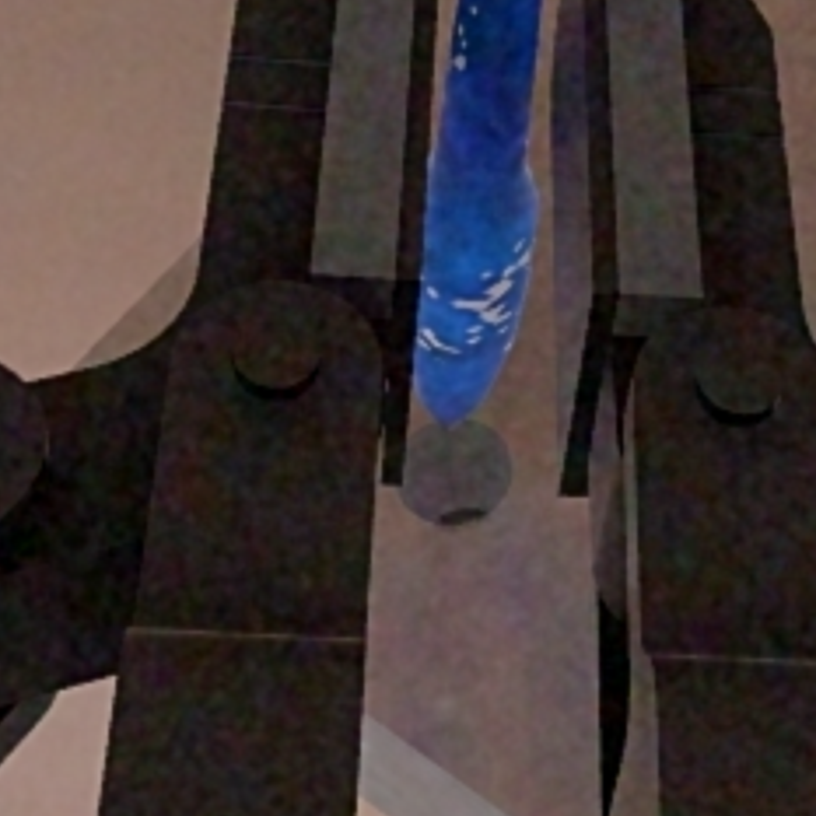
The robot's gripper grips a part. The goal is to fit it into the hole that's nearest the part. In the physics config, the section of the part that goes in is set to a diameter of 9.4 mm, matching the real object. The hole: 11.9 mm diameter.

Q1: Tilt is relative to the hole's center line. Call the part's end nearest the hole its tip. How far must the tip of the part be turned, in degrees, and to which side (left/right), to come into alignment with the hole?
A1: 7 degrees, right

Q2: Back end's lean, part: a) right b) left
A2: a

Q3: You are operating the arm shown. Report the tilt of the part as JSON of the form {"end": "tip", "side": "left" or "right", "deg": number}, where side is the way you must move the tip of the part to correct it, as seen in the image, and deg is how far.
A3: {"end": "tip", "side": "right", "deg": 7}

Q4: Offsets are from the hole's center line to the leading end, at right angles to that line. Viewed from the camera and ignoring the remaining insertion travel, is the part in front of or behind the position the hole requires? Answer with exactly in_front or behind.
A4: behind

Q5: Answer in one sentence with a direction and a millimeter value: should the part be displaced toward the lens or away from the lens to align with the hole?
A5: It should be displaced 0.8 mm toward the lens.

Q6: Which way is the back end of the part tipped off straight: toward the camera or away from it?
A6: The back end is tipped toward the camera.
